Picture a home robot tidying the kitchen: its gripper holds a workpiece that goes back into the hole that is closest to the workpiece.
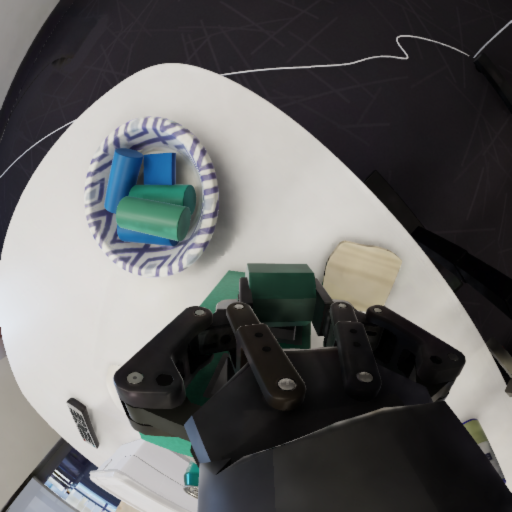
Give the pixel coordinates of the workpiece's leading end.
(275, 320)

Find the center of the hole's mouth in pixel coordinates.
(266, 319)

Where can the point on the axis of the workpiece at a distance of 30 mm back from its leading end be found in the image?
(279, 280)

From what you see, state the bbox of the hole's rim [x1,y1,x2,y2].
[228, 301, 297, 340]

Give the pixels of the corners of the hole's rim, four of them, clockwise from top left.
(243, 301), (297, 309), (294, 340), (228, 329)

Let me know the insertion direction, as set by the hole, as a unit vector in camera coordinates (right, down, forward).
[-0.07, 0.95, 0.31]

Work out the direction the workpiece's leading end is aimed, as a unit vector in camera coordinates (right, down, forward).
[-0.05, 0.95, 0.32]

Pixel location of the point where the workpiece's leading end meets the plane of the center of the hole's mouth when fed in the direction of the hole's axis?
(274, 321)

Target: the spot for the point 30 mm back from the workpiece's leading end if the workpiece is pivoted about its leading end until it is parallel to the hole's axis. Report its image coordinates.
(279, 279)

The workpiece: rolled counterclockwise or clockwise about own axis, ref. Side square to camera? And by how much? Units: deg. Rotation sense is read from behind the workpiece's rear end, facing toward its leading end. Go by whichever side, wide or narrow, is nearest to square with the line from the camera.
Counterclockwise, 13°

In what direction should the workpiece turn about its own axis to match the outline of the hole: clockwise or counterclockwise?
Clockwise

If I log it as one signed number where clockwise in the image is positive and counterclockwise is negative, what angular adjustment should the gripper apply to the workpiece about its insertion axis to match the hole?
17°

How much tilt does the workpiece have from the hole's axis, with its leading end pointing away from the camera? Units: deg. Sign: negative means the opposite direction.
1

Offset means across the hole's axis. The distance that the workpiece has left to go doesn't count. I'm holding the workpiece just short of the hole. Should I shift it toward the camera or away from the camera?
I should shift it away from the camera.

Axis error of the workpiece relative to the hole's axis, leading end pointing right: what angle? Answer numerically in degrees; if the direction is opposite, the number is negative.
1

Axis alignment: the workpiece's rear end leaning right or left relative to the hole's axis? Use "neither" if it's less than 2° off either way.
neither
